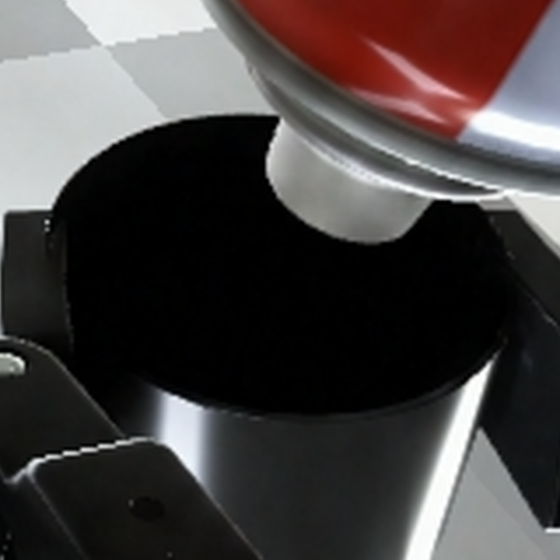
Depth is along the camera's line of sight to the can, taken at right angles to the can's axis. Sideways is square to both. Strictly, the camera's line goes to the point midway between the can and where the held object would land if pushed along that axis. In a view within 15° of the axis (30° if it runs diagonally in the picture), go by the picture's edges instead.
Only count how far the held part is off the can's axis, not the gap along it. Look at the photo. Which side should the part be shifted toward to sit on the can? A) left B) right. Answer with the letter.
B
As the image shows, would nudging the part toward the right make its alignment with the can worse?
No
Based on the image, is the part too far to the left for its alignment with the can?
Yes
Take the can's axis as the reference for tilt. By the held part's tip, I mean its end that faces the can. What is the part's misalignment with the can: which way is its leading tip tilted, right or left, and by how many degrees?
Left, 14.5 degrees
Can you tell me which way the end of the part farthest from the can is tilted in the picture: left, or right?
Right
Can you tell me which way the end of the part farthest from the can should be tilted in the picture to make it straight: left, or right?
Left
